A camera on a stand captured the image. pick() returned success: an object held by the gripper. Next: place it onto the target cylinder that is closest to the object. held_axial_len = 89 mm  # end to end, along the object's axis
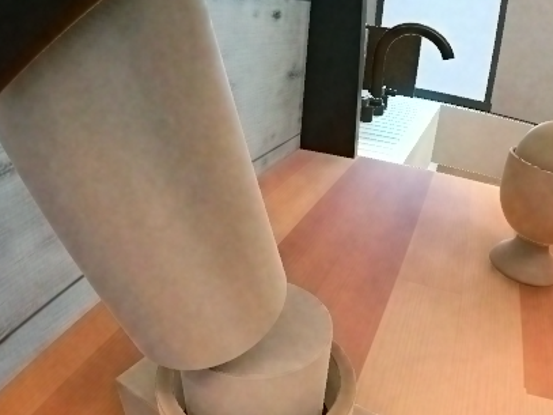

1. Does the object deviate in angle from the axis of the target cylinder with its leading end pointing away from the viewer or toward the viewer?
Away
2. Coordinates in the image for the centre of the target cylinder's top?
[253, 319]
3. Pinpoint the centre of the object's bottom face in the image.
[205, 299]
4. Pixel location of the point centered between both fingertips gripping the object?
[4, 15]
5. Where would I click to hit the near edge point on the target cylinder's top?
[259, 377]
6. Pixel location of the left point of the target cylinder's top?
[173, 322]
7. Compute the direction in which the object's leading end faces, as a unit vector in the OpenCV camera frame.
[0.15, 0.67, 0.73]
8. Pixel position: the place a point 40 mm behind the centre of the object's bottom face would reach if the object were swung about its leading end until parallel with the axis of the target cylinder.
[199, 55]
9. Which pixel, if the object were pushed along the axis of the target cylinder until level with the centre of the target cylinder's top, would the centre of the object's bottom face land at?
[207, 323]
